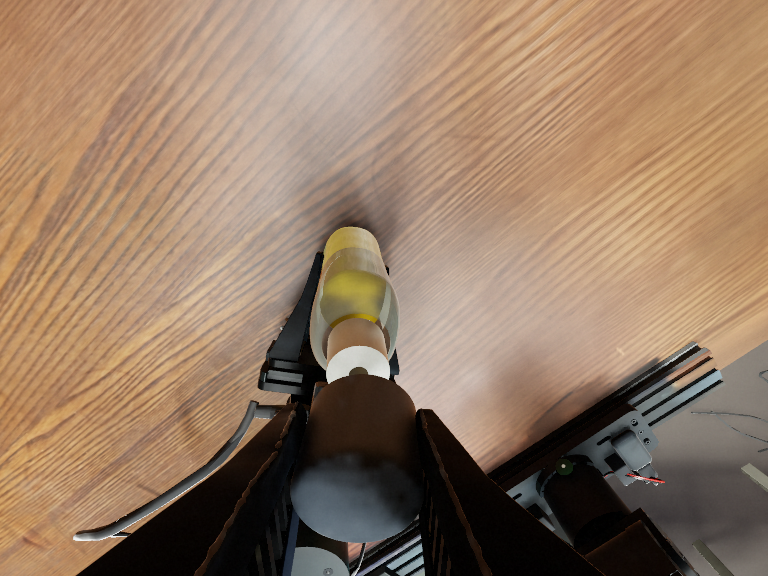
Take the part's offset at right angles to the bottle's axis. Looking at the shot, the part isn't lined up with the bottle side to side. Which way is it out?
Right
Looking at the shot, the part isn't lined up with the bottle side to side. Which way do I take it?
Left
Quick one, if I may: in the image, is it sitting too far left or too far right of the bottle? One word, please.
right
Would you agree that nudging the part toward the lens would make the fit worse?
Yes
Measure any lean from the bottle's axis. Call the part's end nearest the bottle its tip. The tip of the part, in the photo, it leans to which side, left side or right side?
right
